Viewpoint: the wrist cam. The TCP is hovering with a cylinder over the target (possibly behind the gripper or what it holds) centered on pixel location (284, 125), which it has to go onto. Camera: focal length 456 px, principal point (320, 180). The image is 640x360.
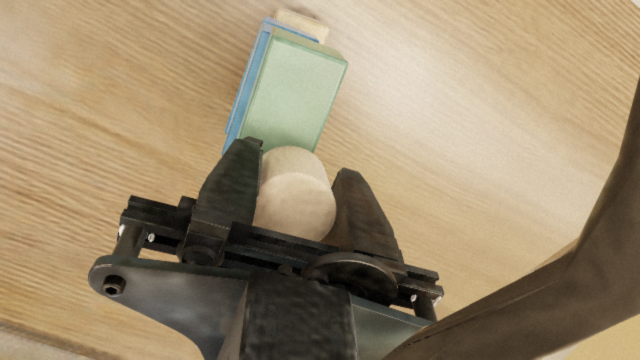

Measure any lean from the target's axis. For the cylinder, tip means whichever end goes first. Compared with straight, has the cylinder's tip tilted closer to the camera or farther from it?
Farther from the camera.
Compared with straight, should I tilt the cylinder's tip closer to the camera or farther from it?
Closer to the camera.
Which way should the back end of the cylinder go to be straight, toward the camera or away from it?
Away from the camera, by 3°.
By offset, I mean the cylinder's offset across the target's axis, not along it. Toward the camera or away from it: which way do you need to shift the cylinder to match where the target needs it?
Toward
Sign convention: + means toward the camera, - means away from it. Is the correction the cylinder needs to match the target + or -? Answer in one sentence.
The correction is +.
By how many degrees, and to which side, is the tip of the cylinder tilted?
2° to the left
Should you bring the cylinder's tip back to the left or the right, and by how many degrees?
The right, 2°
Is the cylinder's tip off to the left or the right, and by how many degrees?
The left, 2°
